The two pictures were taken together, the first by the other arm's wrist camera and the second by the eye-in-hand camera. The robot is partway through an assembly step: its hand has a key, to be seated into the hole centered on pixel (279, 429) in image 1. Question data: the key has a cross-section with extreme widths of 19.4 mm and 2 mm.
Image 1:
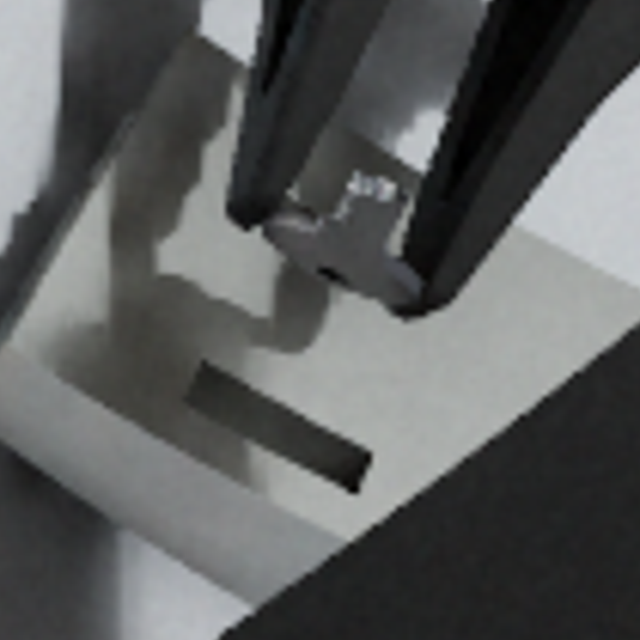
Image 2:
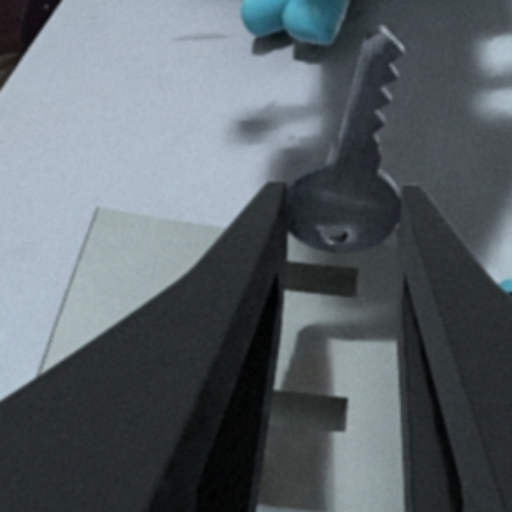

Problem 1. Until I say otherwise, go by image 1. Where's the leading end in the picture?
(332, 275)

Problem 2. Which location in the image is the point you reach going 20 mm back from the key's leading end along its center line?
(354, 239)

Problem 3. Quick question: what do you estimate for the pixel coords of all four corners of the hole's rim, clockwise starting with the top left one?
(202, 358), (374, 452), (358, 497), (182, 402)

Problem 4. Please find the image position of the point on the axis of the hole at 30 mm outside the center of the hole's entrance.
(348, 361)

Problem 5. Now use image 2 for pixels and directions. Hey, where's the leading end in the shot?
(330, 248)

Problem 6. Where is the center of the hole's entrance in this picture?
(299, 277)

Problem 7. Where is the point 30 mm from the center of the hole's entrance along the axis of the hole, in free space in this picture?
(305, 195)

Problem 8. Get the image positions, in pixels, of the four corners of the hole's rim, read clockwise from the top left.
(244, 255), (358, 268), (356, 297), (238, 284)

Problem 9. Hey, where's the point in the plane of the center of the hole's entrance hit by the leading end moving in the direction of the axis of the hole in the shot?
(320, 321)

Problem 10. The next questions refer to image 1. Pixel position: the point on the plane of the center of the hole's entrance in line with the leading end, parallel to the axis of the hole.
(267, 349)

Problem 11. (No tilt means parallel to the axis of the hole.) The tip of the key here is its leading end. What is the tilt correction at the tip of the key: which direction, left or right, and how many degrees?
Left, 5.3°

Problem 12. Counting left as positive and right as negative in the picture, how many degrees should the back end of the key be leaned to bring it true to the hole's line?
-5.3°

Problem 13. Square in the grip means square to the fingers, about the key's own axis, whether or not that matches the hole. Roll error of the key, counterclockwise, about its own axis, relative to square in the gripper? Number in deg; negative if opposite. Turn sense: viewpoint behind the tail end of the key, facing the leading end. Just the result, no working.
+1.1

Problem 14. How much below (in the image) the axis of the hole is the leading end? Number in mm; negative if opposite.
-9.9

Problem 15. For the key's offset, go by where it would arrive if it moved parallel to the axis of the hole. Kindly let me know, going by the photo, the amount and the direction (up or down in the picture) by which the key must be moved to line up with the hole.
Down, 9.9 mm

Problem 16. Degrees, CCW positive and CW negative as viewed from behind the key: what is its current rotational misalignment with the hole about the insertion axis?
2.0°

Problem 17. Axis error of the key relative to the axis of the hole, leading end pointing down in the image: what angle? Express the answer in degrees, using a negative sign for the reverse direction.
-14.1

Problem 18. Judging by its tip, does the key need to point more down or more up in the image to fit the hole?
down

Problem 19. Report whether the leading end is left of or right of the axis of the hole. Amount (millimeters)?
5.5 mm left

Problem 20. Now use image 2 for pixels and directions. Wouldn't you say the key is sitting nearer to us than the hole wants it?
Yes

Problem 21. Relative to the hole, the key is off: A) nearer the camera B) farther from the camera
A
